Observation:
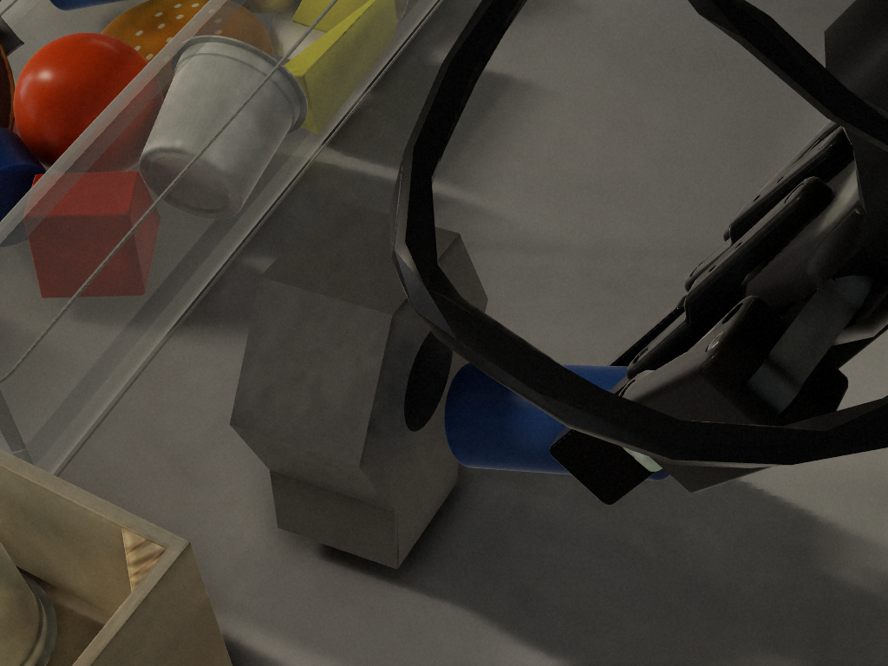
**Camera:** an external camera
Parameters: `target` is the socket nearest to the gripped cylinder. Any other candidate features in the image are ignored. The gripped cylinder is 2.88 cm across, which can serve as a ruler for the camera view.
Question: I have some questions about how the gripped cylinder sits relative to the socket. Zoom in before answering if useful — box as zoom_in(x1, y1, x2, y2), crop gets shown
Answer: zoom_in(330, 270, 620, 560)
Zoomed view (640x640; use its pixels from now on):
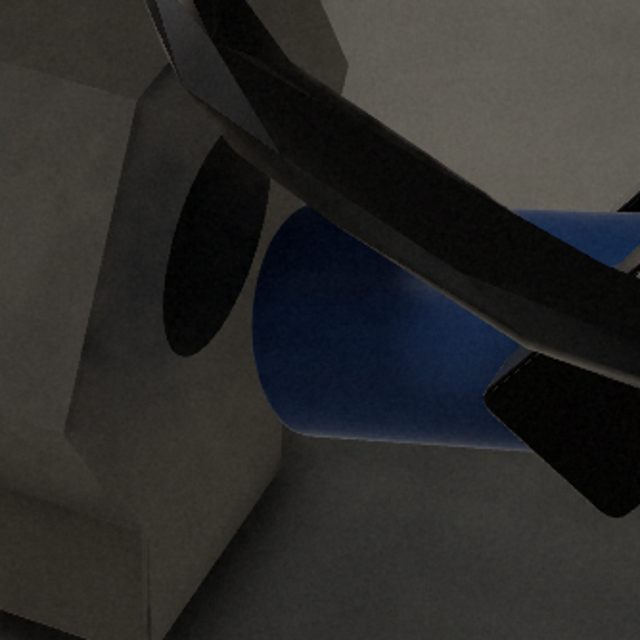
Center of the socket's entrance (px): (218, 237)
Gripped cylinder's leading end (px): (309, 318)
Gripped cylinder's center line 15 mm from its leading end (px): (415, 324)
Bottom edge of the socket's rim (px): (181, 356)
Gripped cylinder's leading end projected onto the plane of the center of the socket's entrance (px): (210, 288)
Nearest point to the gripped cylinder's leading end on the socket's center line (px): (317, 267)
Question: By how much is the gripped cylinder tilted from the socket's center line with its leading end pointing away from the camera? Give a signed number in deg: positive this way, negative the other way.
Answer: 13
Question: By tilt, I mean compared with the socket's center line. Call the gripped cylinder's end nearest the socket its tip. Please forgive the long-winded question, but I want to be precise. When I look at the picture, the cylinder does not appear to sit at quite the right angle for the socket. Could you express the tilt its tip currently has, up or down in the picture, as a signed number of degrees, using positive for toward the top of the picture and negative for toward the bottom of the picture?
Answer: -12°
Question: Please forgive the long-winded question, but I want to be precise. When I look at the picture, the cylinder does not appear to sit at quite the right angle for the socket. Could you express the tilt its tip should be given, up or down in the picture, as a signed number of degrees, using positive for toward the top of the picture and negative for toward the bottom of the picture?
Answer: +12°
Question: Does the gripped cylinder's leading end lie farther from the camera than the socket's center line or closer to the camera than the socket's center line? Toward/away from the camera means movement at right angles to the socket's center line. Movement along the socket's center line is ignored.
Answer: Farther
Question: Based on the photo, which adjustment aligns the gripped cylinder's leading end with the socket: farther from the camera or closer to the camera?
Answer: Closer
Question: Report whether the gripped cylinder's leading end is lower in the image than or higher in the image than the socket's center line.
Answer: Lower
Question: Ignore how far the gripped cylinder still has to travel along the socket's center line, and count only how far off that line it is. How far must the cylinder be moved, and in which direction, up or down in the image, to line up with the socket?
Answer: 6 mm up
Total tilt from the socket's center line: 18°
